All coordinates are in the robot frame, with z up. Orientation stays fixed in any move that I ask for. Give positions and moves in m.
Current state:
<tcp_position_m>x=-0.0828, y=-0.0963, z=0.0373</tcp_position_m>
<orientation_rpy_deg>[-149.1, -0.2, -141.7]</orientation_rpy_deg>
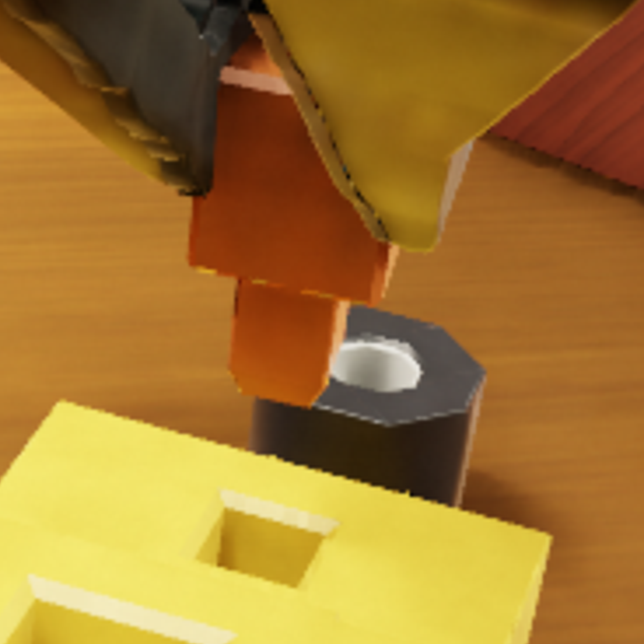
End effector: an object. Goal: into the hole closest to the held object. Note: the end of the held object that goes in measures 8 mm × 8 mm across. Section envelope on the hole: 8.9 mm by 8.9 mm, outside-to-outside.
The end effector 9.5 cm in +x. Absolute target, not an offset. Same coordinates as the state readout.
x=0.0122, y=-0.0963, z=0.0373
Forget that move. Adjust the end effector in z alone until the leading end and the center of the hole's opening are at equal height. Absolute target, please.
x=-0.0828, y=-0.0963, z=0.0259
